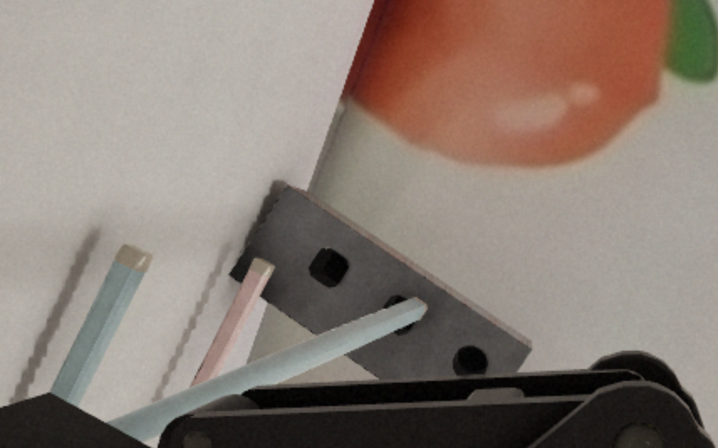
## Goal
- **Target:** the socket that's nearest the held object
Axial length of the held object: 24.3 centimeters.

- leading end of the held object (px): (416, 308)
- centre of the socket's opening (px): (398, 315)
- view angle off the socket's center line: 8.3 degrees
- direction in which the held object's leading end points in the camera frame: [0.19, -0.01, 0.98]
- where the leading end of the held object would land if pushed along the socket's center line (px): (418, 307)
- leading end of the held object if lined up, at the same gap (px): (396, 316)
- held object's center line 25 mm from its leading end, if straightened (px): (408, 312)
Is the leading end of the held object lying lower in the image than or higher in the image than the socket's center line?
higher
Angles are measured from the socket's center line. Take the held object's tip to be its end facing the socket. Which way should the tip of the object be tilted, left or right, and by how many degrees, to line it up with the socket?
Left, 6.3 degrees
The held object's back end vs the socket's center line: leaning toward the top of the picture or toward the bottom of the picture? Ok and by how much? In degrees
2.3 degrees down
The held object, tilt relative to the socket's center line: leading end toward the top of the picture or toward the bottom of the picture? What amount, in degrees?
2.3 degrees up
